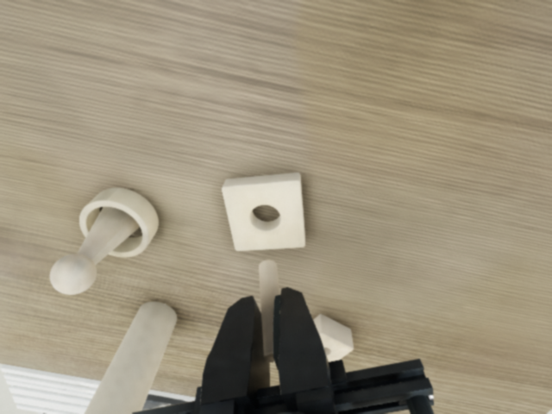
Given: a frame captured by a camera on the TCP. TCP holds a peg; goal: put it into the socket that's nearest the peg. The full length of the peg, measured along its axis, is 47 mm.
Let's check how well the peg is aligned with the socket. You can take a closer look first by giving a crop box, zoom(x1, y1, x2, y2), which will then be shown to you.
zoom(170, 180, 340, 350)
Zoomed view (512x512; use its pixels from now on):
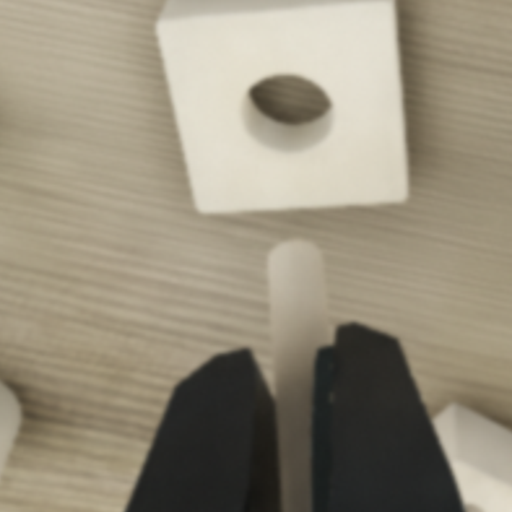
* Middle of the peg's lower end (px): [294, 255]
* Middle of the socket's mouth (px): [287, 115]
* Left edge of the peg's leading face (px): [267, 254]
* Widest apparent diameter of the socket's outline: 93 px
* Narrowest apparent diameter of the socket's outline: 77 px
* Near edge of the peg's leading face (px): [298, 237]
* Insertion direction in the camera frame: [0.06, -0.52, 0.85]
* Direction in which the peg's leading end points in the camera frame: [-0.08, -0.66, 0.75]
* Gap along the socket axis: 32 mm
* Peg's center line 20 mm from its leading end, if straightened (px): [283, 345]
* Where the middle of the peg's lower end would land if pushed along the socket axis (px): [309, 142]
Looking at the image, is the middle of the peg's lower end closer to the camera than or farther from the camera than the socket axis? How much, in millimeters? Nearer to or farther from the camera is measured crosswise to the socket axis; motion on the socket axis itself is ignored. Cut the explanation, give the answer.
5 mm farther
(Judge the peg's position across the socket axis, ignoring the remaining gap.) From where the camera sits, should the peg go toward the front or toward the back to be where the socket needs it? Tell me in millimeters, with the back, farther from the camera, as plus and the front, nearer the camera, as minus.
-5 mm
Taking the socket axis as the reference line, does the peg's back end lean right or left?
Right
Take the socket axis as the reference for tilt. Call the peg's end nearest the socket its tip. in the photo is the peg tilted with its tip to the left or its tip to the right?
left
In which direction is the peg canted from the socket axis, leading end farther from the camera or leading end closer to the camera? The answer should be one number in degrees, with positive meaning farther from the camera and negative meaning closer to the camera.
-9
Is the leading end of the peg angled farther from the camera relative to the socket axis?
No
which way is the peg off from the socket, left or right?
right
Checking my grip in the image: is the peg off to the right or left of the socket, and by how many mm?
Right, 5 mm
